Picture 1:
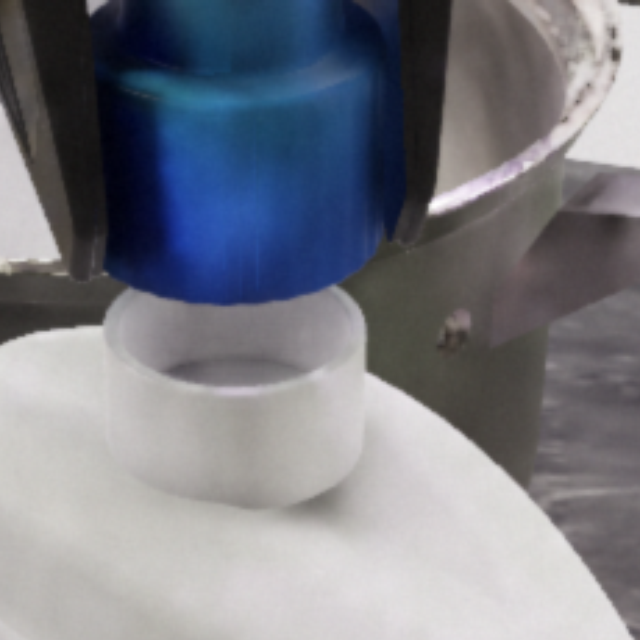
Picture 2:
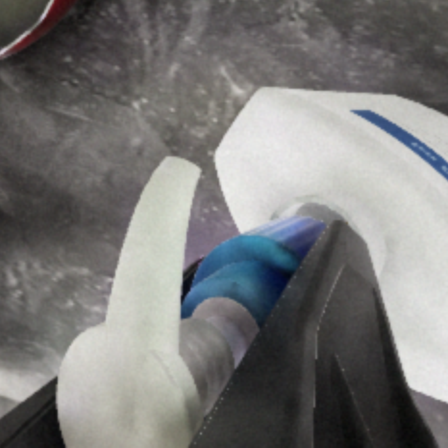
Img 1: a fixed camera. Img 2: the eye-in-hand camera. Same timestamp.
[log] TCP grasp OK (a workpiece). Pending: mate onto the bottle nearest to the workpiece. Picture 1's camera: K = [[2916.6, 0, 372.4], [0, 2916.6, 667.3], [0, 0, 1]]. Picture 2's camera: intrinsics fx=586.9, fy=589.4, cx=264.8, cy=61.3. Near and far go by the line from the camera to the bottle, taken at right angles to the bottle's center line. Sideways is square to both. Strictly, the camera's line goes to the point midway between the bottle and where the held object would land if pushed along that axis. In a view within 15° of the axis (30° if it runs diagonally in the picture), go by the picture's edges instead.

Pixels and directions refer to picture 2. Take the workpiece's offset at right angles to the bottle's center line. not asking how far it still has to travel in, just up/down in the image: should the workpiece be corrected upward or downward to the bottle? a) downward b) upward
b
